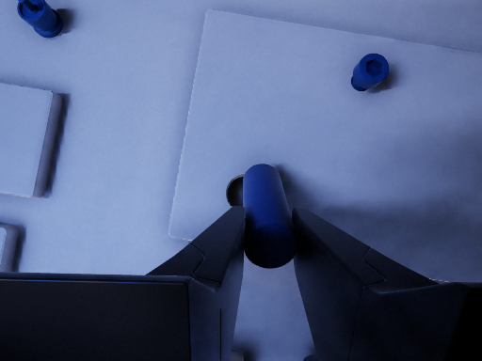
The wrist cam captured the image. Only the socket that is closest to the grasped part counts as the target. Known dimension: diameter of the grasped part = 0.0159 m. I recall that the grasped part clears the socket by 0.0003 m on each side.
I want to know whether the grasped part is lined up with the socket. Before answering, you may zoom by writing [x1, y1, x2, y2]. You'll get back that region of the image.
[150, 80, 360, 290]
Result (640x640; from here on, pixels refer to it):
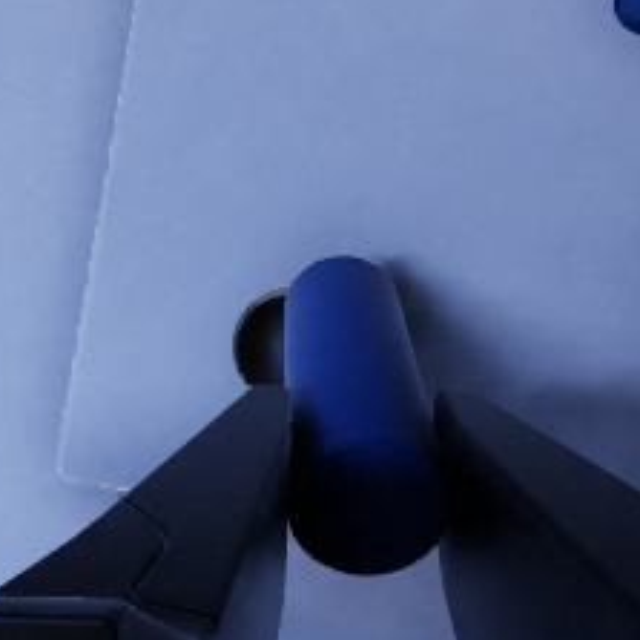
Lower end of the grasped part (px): x=341, y=308
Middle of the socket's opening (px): x=291, y=346
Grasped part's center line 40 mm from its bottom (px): x=362, y=461
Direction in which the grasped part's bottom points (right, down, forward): [0.00, -0.40, 0.92]
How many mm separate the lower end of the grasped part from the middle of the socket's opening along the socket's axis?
Hard to tell when looking along the axis: about 0 to 14 mm. A side view would settle it.
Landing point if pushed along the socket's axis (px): x=338, y=310
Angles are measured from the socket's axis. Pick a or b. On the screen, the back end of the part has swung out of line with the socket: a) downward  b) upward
a
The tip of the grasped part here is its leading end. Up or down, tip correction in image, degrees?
Down 27°
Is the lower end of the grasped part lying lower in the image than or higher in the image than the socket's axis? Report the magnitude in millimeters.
Higher, 5 mm
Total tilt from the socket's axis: 27°
